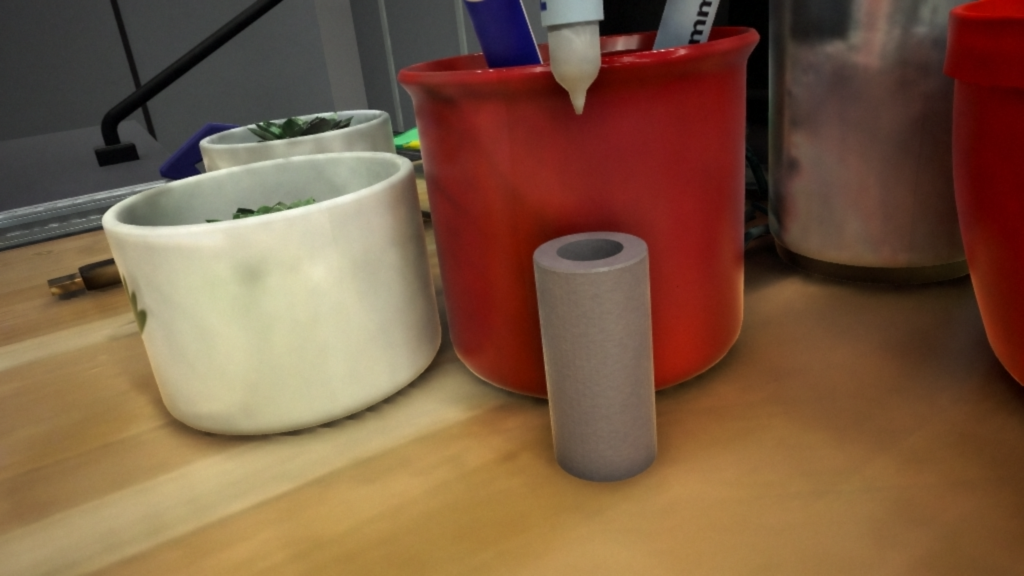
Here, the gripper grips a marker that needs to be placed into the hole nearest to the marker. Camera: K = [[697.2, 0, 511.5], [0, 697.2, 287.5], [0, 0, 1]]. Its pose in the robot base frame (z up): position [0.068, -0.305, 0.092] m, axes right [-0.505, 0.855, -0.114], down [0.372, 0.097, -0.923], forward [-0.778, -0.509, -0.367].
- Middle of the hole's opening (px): (589, 249)
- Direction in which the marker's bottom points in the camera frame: [0.11, 0.94, 0.33]
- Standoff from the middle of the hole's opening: 26.6 mm
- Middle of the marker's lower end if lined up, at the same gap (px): (578, 110)
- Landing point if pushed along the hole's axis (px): (590, 256)
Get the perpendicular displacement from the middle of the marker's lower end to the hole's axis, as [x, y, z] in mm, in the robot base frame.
[-3.7, -1.8, 0.0]
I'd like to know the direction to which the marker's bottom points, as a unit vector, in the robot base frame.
[0.04, 0.01, -1.00]
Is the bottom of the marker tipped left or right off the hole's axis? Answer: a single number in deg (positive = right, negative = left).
0
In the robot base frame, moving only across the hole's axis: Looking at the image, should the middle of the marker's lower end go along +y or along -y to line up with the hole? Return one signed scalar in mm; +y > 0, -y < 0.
-1.8
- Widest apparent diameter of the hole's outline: 67 px
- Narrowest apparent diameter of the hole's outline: 22 px
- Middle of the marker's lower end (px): (579, 114)
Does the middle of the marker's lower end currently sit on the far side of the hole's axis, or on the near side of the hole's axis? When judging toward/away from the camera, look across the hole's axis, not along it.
Near side
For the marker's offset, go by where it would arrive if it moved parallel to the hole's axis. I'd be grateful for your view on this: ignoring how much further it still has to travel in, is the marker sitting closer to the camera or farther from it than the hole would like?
closer
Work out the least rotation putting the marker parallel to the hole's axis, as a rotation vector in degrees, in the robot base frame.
[-1, 2, 0]
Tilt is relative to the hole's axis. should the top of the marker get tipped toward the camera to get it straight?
yes
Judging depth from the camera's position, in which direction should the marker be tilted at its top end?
Toward the camera's position
